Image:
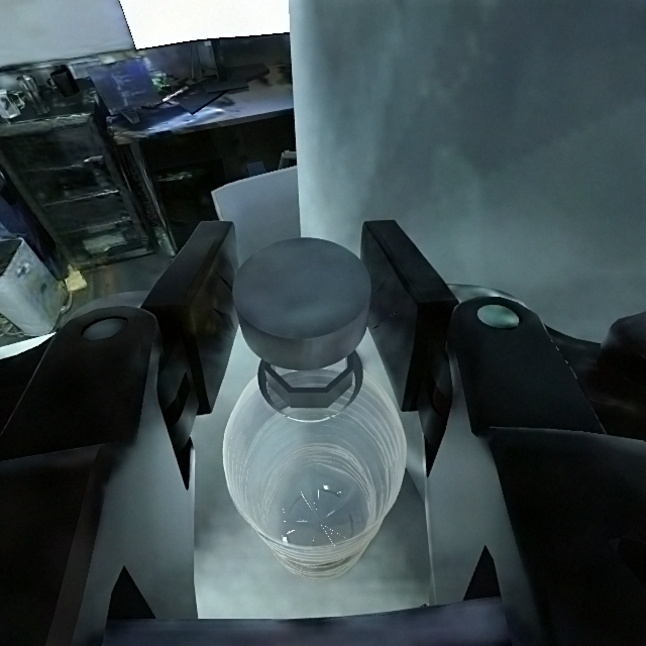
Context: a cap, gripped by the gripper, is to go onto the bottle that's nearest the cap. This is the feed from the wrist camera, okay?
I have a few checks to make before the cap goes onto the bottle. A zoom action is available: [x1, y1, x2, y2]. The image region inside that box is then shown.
[210, 260, 440, 490]
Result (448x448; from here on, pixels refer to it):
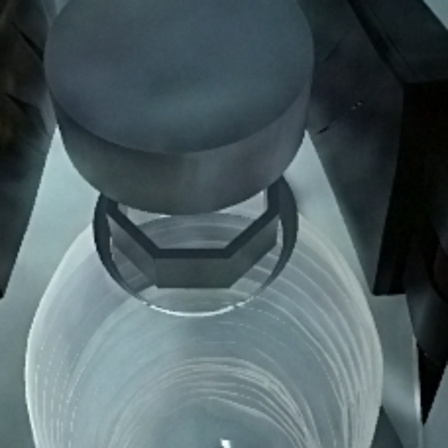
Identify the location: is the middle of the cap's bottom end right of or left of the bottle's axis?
left
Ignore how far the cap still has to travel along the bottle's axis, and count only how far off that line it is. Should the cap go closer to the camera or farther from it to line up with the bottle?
Closer
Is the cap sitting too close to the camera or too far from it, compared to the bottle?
Too far
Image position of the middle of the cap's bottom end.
[183, 110]
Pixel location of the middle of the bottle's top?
[193, 183]
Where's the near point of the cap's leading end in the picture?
[190, 216]
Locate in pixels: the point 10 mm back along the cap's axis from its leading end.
[179, 49]
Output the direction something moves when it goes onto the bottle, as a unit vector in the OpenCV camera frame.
[0.00, 0.62, 0.78]
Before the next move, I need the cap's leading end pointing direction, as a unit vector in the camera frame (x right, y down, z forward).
[0.01, 0.61, 0.79]
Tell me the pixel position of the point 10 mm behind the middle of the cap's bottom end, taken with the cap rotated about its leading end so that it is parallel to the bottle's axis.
[179, 48]
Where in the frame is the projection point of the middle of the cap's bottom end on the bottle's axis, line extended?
[190, 122]
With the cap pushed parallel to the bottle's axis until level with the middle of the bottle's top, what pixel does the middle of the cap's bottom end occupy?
[187, 170]
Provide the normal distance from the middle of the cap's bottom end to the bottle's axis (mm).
2.0 mm
